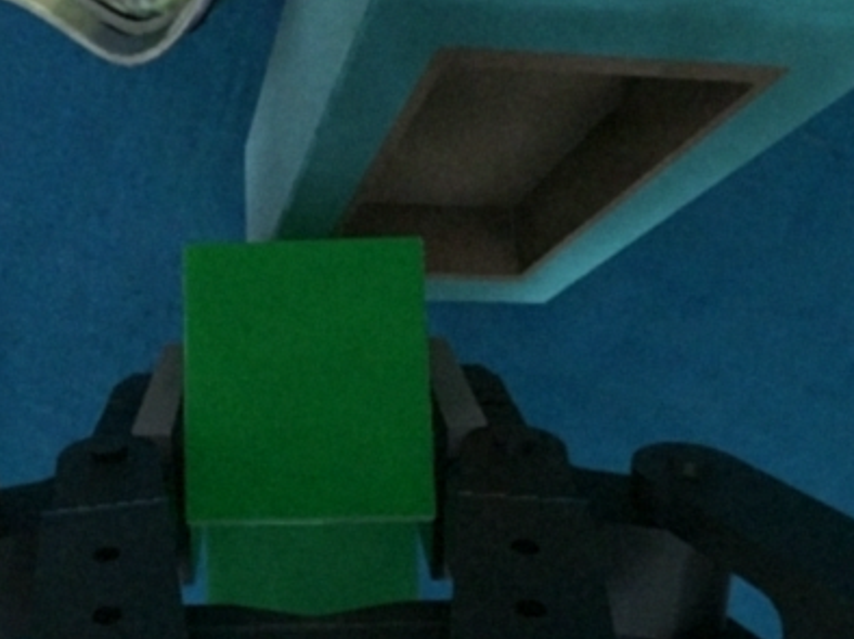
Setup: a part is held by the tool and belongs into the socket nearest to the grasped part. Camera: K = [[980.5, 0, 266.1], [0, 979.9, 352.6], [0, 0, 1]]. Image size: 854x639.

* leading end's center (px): [302, 292]

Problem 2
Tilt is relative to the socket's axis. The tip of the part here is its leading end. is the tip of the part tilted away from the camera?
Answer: no

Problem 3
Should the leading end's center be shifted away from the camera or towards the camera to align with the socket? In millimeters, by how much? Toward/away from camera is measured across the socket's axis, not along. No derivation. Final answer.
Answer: towards, 21.0 mm

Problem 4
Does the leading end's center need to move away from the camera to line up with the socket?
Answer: no
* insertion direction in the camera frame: [-0.02, -0.97, 0.24]
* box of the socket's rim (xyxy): [319, 64, 759, 275]

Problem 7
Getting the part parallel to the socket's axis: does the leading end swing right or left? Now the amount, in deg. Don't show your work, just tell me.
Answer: left, 0.5°

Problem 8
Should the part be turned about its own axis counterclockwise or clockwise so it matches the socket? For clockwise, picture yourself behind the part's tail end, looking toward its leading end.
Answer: clockwise

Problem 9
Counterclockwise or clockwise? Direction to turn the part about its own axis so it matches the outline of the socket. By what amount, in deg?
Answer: clockwise, 10.4°
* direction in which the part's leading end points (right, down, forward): [-0.02, -0.99, 0.16]
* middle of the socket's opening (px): [491, 197]
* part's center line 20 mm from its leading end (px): [306, 417]
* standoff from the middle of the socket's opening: 5.4 mm
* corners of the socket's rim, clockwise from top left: [445, 64], [759, 82], [519, 275], [319, 270]
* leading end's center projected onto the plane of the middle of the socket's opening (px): [301, 260]
